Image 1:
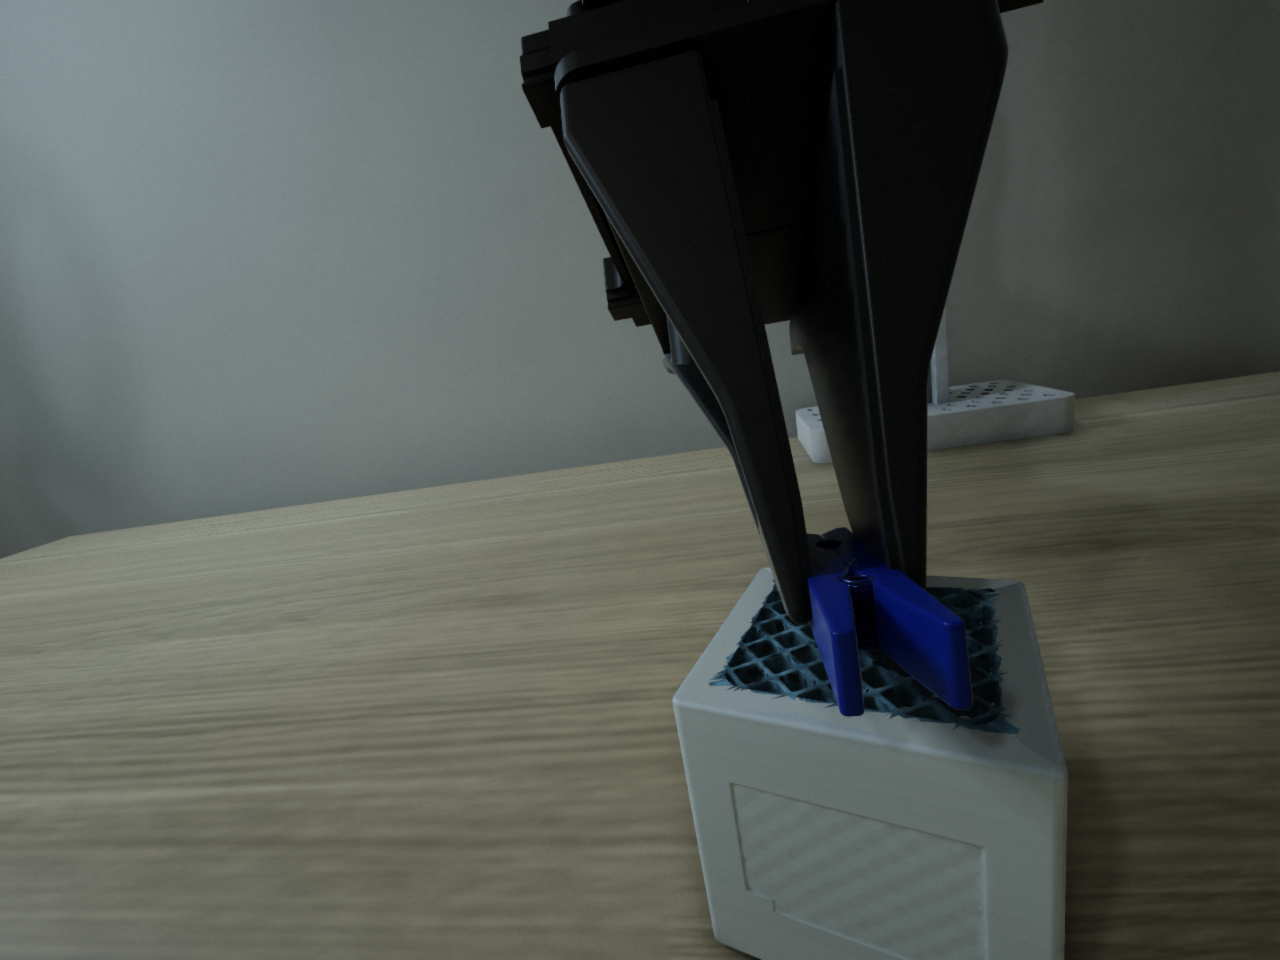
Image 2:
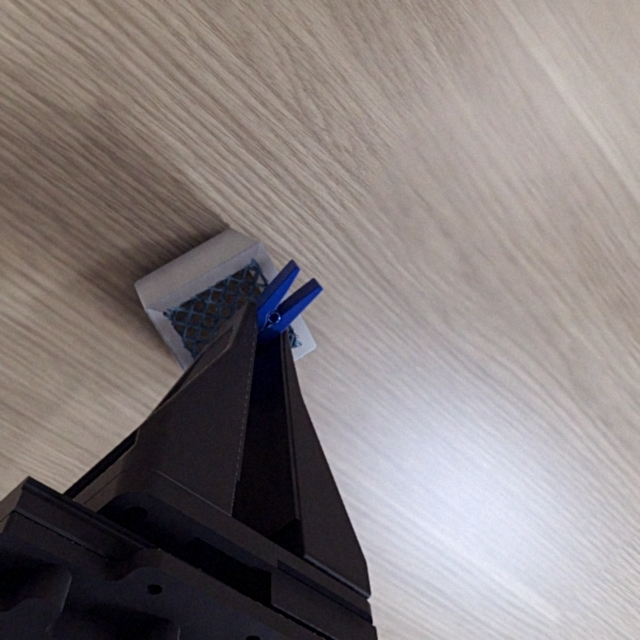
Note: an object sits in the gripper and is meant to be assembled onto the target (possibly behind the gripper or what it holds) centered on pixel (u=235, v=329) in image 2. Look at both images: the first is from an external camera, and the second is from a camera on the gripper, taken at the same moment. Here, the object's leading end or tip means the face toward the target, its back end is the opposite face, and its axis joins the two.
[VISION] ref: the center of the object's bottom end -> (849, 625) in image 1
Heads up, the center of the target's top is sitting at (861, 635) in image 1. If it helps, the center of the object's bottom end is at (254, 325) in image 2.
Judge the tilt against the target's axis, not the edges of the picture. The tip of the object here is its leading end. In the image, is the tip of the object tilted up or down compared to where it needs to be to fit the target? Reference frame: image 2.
up

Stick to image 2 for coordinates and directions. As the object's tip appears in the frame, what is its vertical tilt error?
Tip tilted up
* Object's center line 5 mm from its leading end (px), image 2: (256, 331)
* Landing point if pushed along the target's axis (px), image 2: (250, 322)
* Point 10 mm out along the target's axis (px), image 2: (243, 337)
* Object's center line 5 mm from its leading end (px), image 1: (845, 586)
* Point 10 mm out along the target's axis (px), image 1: (856, 565)

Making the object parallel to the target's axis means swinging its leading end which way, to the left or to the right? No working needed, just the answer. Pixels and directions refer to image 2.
Left

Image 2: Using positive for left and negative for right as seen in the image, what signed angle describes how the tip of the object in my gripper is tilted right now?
-6.7°
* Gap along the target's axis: 4.1 mm

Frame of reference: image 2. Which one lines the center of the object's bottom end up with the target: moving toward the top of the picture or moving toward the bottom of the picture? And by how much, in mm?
1.7 mm down
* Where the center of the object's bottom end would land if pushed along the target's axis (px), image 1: (852, 654)
